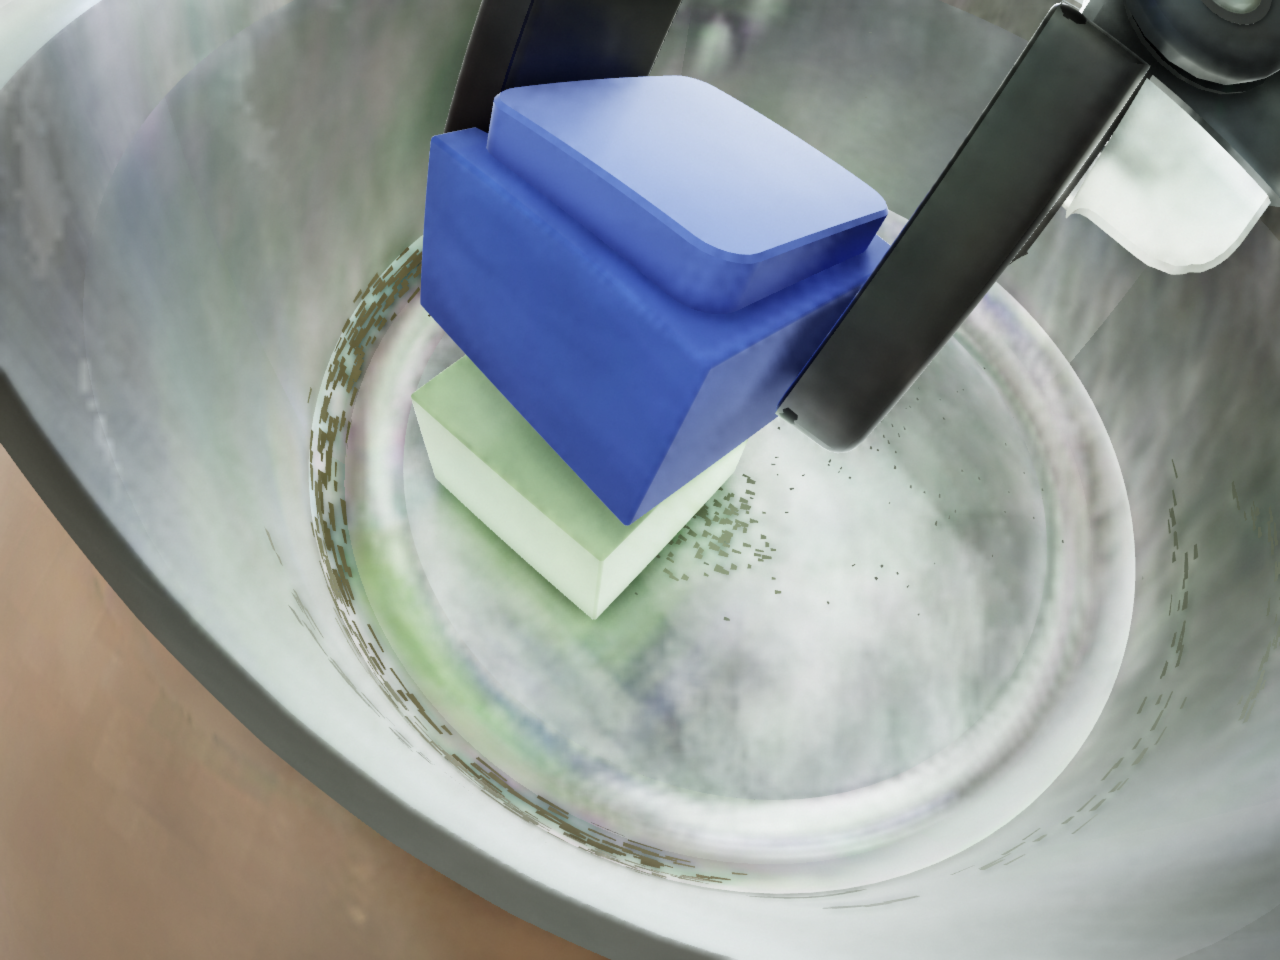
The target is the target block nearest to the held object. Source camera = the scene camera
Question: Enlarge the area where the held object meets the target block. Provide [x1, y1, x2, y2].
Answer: [310, 40, 1010, 740]
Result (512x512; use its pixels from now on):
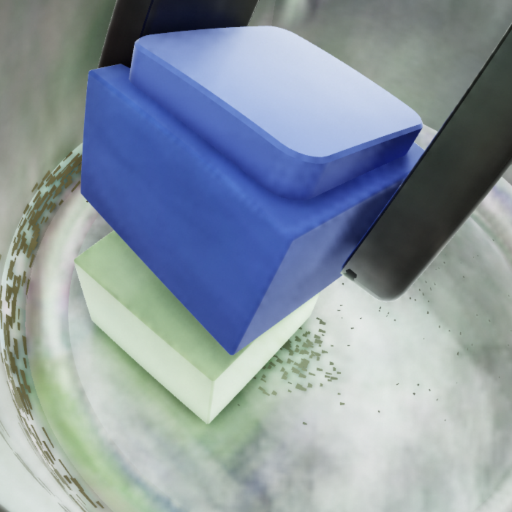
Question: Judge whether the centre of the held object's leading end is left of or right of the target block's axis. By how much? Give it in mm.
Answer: Right, 3.6 mm
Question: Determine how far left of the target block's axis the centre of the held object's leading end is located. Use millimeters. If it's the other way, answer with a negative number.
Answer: -3.6
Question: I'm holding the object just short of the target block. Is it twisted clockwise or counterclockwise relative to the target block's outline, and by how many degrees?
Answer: Clockwise, 6 degrees.
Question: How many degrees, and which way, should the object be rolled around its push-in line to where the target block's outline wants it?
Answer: 6° counterclockwise.
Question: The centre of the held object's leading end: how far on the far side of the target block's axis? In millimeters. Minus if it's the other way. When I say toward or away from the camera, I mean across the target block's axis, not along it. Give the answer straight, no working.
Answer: -2.4
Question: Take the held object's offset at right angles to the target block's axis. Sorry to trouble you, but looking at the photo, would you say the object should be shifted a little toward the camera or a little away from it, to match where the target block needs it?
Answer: away
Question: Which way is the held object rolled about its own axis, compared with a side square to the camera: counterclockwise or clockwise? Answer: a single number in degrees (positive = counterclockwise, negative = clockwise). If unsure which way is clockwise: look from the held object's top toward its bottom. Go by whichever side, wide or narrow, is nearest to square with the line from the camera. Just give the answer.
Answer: -33
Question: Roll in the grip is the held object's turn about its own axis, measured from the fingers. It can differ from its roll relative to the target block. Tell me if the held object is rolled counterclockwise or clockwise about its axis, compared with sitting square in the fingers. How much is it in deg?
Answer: Clockwise, 10°
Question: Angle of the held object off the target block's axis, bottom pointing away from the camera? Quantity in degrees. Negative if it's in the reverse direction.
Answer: -3
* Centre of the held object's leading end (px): (234, 221)
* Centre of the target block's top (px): (206, 255)
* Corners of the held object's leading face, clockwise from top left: (79, 193), (237, 138), (373, 253), (230, 358)
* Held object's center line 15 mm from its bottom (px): (266, 134)
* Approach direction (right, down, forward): [-0.12, 0.53, 0.84]
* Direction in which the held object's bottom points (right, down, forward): [-0.27, 0.55, 0.79]
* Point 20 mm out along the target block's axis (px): (215, 158)
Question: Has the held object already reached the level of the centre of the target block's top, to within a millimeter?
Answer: No
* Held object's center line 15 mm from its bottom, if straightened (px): (248, 134)
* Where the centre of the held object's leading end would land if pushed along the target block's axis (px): (227, 269)
